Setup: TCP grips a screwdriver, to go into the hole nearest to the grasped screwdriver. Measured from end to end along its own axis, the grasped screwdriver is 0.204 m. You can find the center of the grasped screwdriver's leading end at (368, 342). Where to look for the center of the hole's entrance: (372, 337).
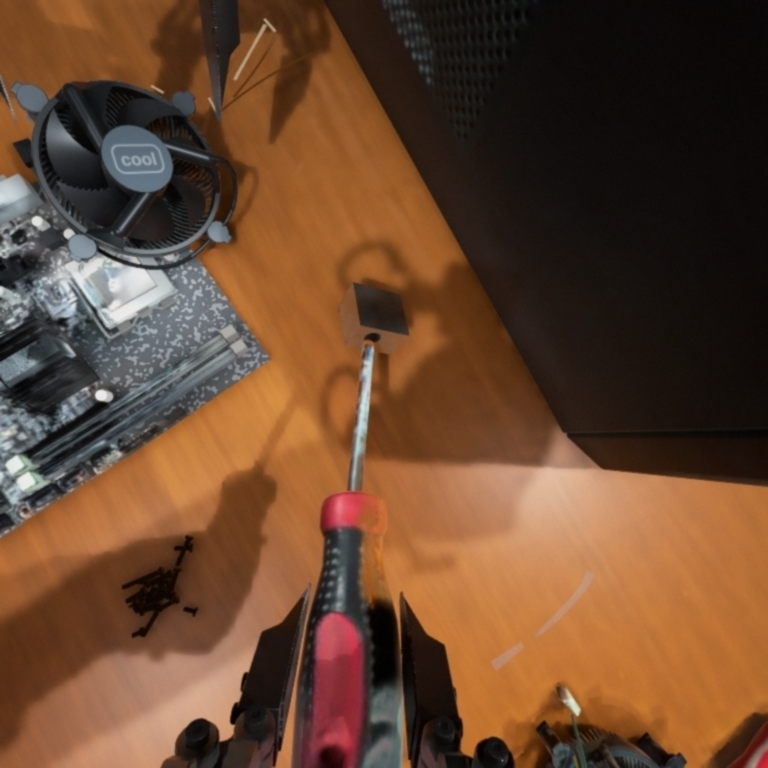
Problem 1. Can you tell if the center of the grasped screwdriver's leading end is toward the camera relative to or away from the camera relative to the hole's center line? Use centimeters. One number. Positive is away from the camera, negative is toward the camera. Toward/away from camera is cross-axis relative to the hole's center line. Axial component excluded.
-0.96
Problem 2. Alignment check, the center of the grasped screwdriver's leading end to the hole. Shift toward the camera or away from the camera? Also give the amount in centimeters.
0.96 cm away
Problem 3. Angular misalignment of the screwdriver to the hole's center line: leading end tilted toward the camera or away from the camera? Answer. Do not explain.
Away
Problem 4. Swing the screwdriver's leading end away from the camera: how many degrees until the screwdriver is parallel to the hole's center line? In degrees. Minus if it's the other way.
-6
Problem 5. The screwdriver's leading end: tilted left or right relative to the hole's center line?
Right
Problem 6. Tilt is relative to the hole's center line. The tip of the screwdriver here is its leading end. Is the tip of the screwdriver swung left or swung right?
It's swung right.
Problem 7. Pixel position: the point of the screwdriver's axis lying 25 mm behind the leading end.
(367, 377)
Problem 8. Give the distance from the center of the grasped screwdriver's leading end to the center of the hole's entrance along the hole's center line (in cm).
0.98
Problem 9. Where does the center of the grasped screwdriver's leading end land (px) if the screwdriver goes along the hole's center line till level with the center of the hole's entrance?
(365, 329)
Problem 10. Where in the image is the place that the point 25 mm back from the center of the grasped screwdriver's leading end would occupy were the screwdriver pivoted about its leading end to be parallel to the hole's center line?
(374, 379)
